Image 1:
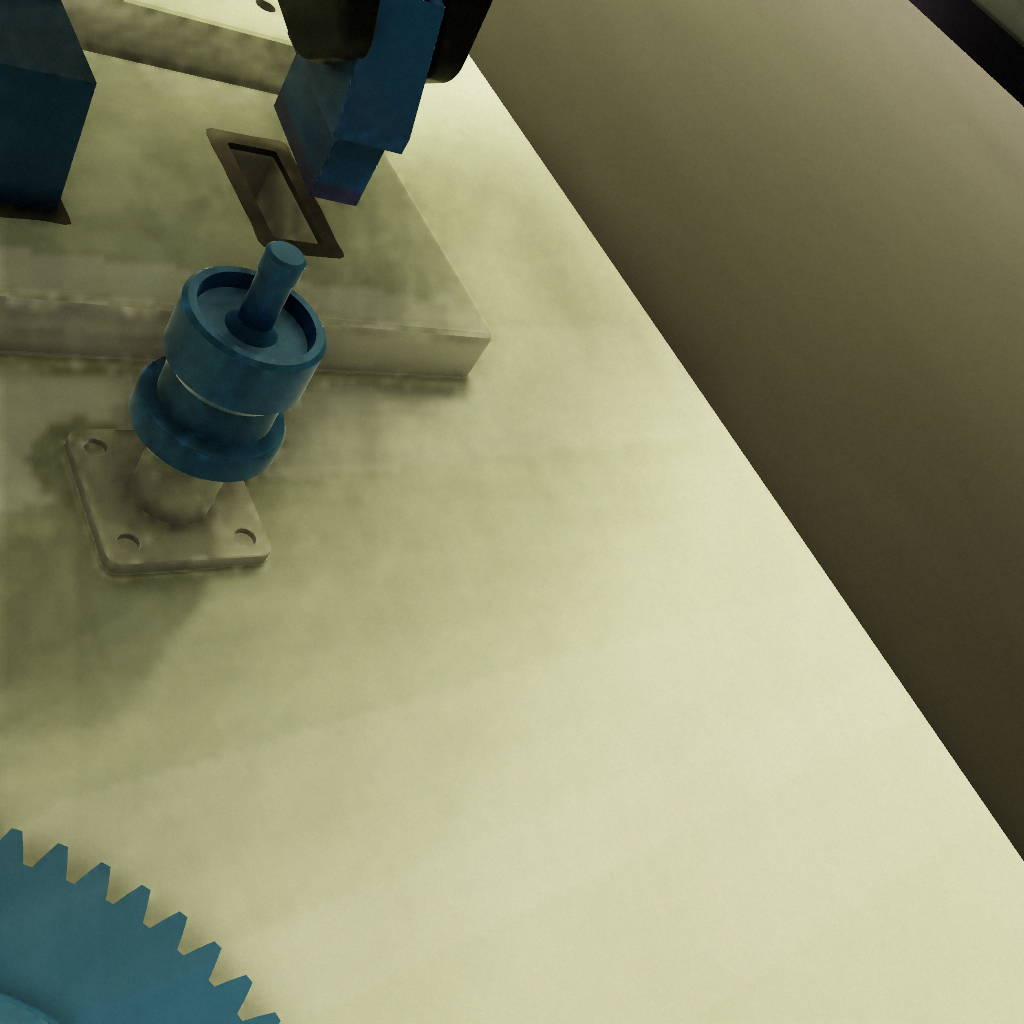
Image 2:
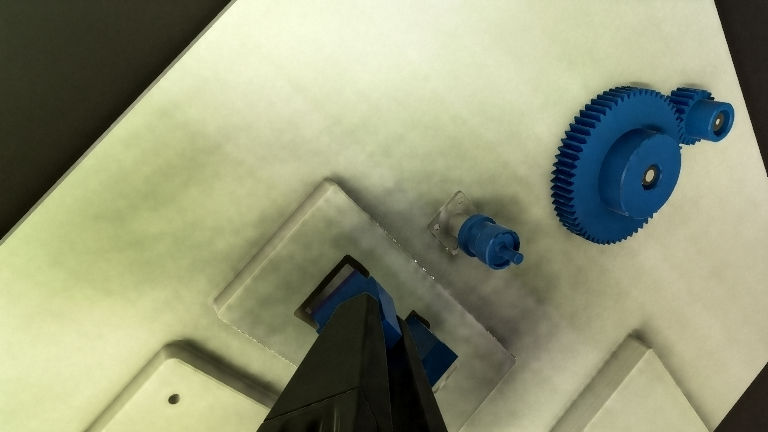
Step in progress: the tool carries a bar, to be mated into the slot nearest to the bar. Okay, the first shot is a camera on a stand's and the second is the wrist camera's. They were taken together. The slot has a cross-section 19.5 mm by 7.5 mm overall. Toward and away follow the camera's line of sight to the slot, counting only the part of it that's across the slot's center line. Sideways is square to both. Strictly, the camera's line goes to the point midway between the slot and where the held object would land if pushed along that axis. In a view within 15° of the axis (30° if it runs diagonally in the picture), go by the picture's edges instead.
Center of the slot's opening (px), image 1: (274, 192)
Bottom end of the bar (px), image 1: (314, 154)
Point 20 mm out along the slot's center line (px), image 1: (334, 61)
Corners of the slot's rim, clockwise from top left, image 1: (225, 141), (276, 151), (325, 244), (273, 237)
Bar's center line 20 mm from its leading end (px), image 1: (378, 18)
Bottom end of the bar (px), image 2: (339, 297)
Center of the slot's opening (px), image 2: (333, 293)
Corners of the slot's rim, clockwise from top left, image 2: (346, 262), (361, 275), (320, 322), (304, 311)
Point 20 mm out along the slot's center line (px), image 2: (361, 324)
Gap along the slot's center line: 7.2 mm
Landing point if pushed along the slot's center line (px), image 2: (329, 287)
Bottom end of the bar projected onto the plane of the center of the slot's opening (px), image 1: (293, 198)
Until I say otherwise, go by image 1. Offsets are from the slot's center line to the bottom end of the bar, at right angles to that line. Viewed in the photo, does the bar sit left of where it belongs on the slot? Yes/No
No
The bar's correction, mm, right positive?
-2.5 mm
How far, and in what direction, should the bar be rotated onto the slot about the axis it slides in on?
5.1 degrees counterclockwise
